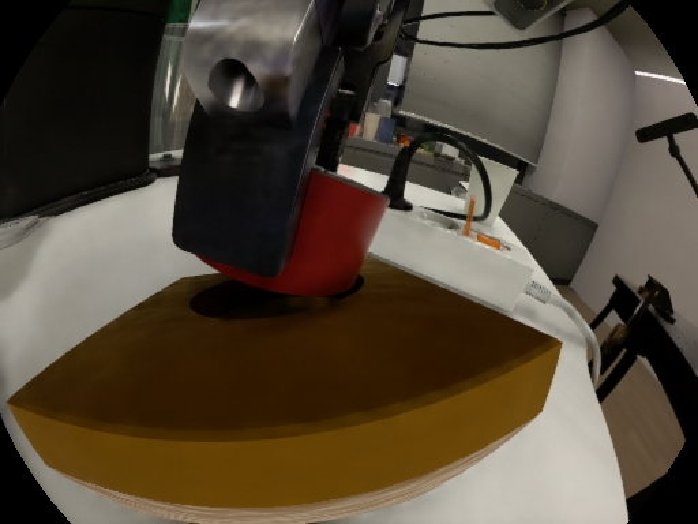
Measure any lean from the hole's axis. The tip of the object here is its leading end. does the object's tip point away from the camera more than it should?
yes

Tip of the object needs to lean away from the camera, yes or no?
No

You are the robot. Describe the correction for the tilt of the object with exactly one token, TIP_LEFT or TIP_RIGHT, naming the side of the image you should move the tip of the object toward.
TIP_RIGHT

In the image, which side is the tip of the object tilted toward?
Left

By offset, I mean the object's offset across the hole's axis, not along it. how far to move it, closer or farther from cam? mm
farther, 3.2 mm

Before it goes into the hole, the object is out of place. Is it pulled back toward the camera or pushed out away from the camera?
Pulled back

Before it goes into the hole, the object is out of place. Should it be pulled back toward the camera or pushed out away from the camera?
Pushed out
